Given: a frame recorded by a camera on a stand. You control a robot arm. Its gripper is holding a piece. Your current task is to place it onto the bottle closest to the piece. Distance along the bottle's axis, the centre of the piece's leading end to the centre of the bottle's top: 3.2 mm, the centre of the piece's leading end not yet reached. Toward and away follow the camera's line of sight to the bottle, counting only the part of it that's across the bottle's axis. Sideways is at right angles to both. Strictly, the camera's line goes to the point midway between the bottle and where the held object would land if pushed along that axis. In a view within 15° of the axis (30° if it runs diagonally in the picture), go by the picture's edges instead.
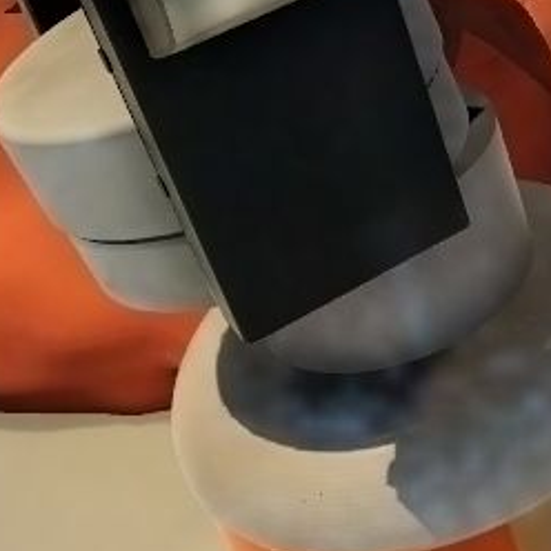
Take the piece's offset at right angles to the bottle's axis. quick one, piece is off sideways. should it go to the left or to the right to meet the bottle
to the right
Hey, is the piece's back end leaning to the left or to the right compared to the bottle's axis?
left
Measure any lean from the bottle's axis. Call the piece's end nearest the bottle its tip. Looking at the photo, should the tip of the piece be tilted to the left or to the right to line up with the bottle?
To the left.
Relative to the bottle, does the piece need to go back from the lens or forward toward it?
Back from the lens, 7 mm.
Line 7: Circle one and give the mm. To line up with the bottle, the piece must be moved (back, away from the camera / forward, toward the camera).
Back, away from the camera, 7 mm
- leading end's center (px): [283, 182]
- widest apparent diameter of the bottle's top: 307 px
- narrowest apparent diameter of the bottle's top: 136 px
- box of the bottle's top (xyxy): [203, 78, 495, 240]
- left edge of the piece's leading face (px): [95, 268]
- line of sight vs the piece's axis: 65°
